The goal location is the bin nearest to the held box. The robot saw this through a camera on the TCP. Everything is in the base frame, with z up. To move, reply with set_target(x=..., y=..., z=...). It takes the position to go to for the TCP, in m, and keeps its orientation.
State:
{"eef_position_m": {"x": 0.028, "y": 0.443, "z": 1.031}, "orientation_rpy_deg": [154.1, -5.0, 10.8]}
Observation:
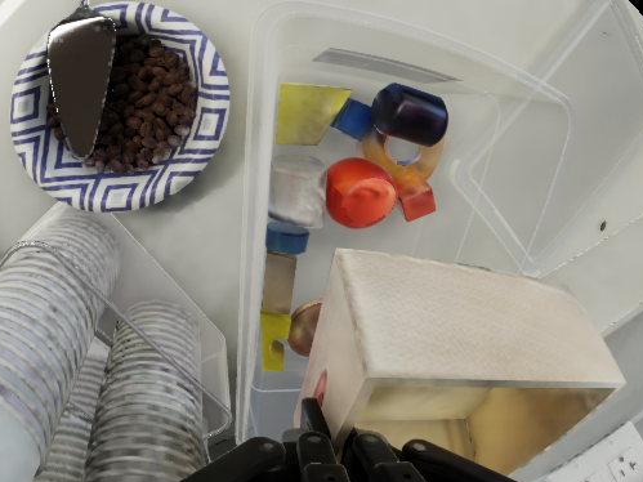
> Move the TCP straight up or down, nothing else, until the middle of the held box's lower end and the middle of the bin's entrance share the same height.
set_target(x=0.028, y=0.443, z=0.981)
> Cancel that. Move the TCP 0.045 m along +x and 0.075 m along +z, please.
set_target(x=0.073, y=0.443, z=1.106)
